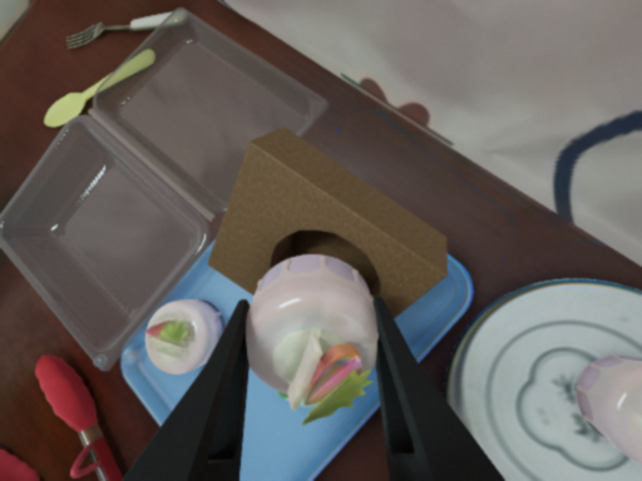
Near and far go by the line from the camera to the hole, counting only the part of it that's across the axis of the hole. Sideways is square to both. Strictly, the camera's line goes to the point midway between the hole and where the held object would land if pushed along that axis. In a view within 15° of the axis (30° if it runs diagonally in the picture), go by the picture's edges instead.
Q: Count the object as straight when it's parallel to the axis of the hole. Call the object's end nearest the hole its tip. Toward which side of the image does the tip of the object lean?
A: Left
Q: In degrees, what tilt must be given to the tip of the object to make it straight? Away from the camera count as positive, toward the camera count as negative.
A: -16°
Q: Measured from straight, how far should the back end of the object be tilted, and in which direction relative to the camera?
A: 16°, away from the camera
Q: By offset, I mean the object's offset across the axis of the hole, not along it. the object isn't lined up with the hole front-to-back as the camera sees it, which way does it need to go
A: forward, toward the camera
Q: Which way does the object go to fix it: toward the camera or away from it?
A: Toward the camera, 7.5 mm.
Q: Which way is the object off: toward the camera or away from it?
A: Away from the camera, 7.5 mm.
